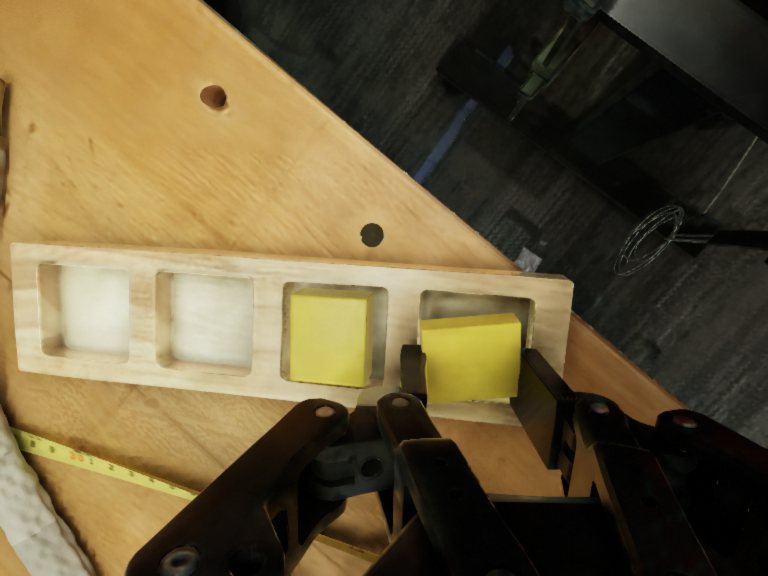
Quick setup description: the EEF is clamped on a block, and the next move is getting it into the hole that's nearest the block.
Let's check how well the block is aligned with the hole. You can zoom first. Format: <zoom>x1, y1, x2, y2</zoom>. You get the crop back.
<zoom>370, 190, 620, 440</zoom>
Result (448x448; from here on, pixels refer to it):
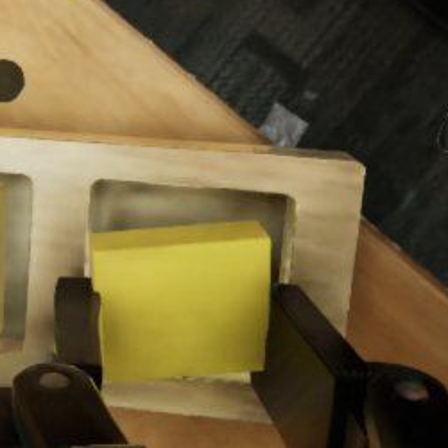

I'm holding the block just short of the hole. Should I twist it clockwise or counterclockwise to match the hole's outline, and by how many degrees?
Clockwise, 8 degrees.

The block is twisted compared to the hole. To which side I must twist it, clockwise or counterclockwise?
Clockwise

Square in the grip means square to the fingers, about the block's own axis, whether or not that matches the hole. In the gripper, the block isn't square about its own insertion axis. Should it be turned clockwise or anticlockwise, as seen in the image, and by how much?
clockwise, 7°

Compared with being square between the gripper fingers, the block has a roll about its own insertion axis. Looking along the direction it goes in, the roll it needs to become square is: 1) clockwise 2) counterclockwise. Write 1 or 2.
1

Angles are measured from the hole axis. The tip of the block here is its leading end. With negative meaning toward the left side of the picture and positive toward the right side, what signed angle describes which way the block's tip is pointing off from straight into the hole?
-8°

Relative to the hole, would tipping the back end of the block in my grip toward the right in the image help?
No

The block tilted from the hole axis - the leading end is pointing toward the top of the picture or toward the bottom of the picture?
Up

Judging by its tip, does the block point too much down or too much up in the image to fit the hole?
up

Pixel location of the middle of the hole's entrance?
(184, 282)

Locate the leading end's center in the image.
(173, 290)

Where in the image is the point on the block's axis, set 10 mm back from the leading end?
(182, 311)

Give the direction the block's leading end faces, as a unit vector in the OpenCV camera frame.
[0.00, -0.27, 0.96]

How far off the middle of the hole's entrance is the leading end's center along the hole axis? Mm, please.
Can't tell exactly from nearly end-on: probably 0 to 13 mm. A look from the side would help.

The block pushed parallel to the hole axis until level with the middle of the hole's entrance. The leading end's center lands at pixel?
(173, 284)

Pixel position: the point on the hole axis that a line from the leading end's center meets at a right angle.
(184, 288)

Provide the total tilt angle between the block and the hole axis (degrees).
11°
